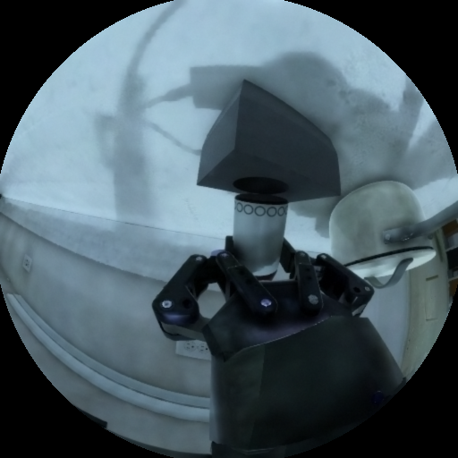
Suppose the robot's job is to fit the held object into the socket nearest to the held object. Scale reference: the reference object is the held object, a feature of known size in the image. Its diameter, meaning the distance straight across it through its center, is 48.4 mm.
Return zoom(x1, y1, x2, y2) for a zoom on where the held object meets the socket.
zoom(170, 160, 360, 350)
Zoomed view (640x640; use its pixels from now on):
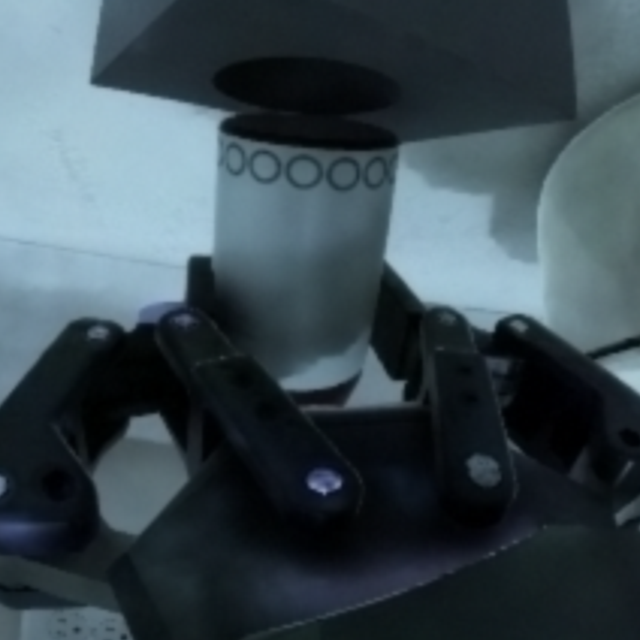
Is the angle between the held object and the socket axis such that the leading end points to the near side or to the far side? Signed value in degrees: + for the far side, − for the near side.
-21
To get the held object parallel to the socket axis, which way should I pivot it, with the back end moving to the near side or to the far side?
Near side
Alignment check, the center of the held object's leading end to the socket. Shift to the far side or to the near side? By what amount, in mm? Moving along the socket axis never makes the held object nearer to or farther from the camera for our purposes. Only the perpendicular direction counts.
Unclear from this view: probably between 6.0 mm to the near side and 6.0 mm to the far side. I'd look again from closer, or from another side.
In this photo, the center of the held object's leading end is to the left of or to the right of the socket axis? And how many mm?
1.2 mm right
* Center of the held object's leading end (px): (309, 124)
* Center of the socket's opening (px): (307, 90)
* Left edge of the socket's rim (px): (213, 84)
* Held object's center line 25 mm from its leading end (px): (302, 214)
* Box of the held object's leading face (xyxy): [219, 112, 399, 141]
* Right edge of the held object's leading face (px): (398, 133)
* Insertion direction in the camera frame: [0.09, -1.00, 0.02]
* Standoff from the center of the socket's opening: 8.7 mm
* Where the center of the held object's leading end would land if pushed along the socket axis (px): (311, 93)
